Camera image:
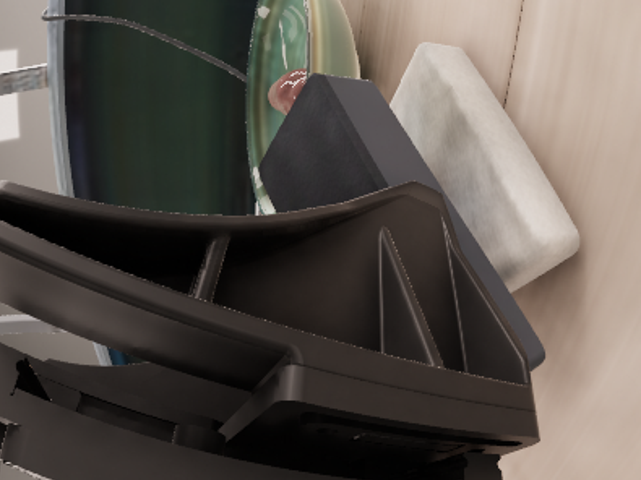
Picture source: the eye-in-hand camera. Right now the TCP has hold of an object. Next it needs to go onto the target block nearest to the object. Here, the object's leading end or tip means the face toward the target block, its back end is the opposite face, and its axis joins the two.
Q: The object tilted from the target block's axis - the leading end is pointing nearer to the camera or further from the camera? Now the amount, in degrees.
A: 16° further
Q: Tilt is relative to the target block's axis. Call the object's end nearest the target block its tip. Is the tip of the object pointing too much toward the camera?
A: No
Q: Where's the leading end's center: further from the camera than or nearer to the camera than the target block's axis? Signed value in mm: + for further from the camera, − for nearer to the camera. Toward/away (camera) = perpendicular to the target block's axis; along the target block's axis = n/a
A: -6.5
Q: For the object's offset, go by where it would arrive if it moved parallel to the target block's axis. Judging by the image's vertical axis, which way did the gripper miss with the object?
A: Down
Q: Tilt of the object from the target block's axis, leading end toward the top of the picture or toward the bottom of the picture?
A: Up
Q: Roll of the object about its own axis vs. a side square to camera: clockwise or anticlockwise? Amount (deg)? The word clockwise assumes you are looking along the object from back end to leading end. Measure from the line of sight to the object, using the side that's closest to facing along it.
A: 27° anticlockwise
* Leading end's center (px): [403, 241]
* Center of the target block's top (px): [433, 180]
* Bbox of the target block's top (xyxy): [373, 44, 528, 310]
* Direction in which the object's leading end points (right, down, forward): [0.75, -0.11, 0.65]
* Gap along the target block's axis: 18.8 mm
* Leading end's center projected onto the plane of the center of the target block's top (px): [446, 237]
